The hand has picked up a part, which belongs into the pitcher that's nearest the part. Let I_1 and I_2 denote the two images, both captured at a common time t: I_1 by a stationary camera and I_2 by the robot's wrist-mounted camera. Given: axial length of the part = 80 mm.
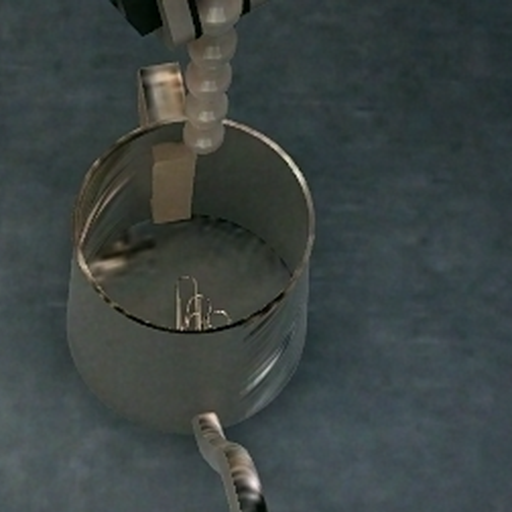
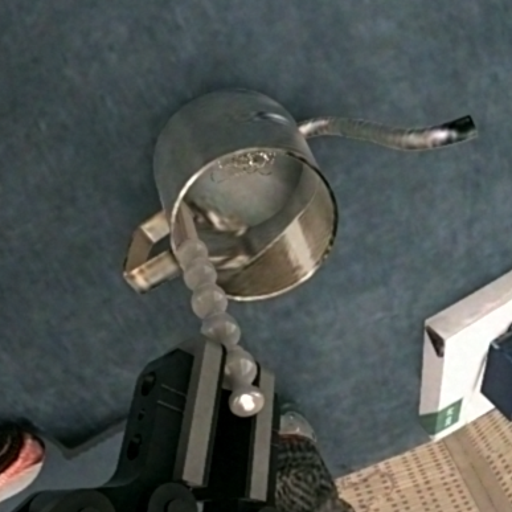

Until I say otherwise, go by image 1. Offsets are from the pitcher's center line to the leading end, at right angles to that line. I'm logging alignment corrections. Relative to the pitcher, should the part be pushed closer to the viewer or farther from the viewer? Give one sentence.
It should be pushed closer to the viewer.
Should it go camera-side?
Yes.
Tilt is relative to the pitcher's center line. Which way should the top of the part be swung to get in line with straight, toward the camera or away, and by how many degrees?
Away from the camera, 6°
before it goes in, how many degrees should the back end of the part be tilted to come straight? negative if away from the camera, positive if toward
-6°
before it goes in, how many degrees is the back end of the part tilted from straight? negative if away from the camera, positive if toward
+6°
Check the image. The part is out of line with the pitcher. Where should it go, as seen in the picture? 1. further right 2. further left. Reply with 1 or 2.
2
